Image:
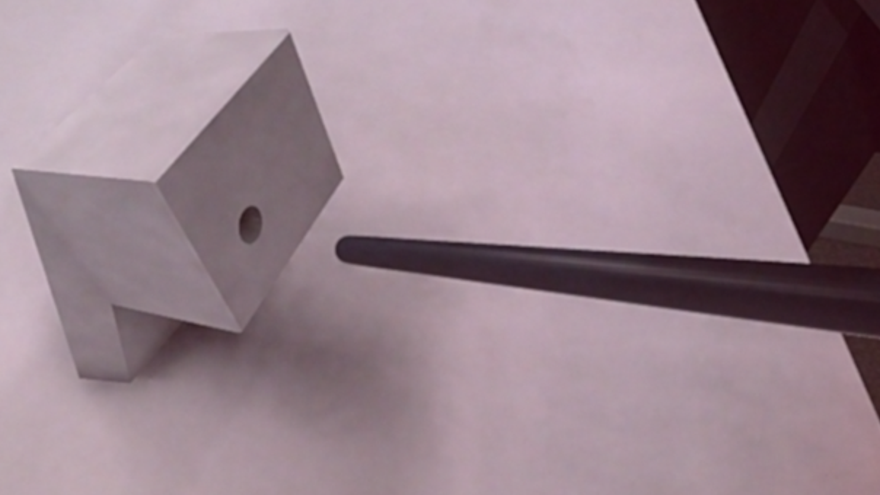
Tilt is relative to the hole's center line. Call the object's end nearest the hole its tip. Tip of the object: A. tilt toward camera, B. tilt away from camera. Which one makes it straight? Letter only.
A
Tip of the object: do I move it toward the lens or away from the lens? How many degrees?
Toward the lens, 2°
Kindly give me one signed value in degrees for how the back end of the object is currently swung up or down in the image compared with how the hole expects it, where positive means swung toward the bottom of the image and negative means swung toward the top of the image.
-2°
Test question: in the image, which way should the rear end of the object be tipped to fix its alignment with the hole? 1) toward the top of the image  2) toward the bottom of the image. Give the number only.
2
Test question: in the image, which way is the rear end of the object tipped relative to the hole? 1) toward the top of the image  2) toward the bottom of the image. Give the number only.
1
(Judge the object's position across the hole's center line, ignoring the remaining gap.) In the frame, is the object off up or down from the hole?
down
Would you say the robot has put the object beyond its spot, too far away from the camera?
Yes
